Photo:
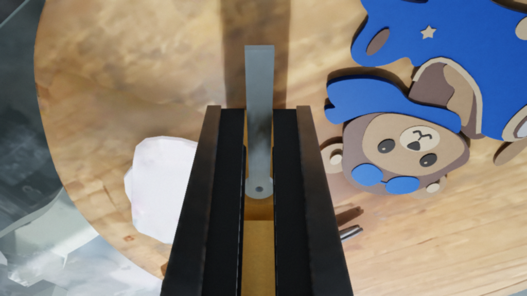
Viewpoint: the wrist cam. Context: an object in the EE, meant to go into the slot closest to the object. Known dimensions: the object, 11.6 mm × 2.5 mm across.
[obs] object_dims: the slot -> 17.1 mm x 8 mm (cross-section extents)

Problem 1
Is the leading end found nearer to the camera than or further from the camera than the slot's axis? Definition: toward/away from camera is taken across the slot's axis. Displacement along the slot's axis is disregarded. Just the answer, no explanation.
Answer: further

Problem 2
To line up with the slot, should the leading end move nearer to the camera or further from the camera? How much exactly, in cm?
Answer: 0.20 cm nearer

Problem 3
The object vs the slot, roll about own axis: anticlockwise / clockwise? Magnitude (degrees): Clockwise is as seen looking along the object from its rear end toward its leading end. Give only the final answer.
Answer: 2° anticlockwise

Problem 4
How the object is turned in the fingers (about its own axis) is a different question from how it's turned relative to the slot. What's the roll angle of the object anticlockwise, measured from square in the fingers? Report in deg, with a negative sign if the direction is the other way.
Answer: 2

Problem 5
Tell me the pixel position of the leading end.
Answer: (259, 196)

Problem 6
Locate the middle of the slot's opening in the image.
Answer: (258, 212)

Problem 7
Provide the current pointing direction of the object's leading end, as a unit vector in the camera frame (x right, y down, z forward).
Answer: [-0.01, 0.71, 0.70]

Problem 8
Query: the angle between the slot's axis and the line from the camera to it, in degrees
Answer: 39

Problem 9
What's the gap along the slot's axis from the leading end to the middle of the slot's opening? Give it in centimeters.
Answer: 0.73 cm

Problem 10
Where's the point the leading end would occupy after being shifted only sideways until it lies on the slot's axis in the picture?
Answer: (258, 200)

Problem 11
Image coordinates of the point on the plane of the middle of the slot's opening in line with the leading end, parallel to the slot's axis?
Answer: (259, 208)
